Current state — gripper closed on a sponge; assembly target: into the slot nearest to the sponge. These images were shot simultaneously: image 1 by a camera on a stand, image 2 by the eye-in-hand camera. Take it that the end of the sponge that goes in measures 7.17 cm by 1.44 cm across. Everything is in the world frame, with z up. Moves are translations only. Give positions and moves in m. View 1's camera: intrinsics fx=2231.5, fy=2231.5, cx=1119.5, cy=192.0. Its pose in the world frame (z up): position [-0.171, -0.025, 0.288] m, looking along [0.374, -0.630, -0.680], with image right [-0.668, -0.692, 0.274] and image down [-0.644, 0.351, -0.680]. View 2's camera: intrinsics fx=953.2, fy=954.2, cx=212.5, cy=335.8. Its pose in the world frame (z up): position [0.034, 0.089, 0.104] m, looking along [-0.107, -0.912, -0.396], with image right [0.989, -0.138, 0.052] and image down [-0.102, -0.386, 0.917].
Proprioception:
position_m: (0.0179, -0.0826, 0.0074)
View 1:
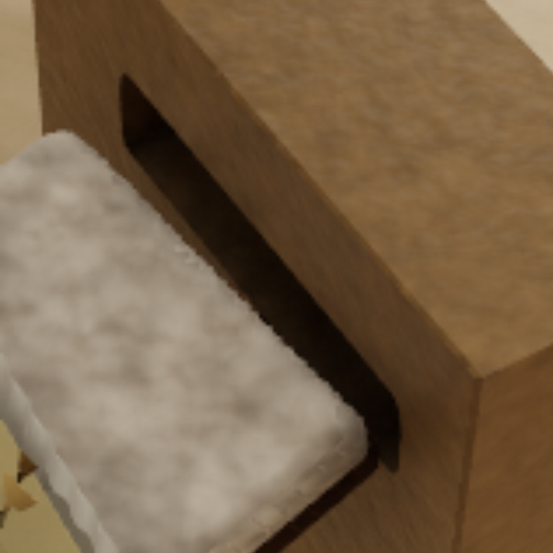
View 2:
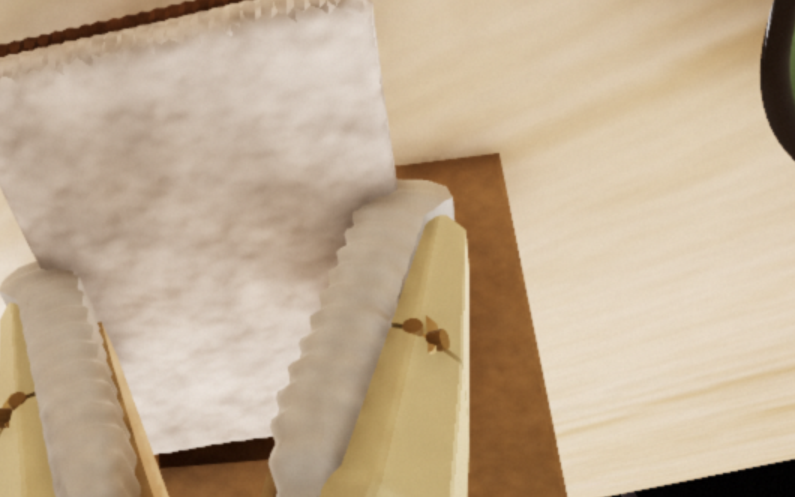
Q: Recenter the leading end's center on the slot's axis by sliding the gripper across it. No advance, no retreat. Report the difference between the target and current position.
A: (0.0003, 0.0000, 0.0001)
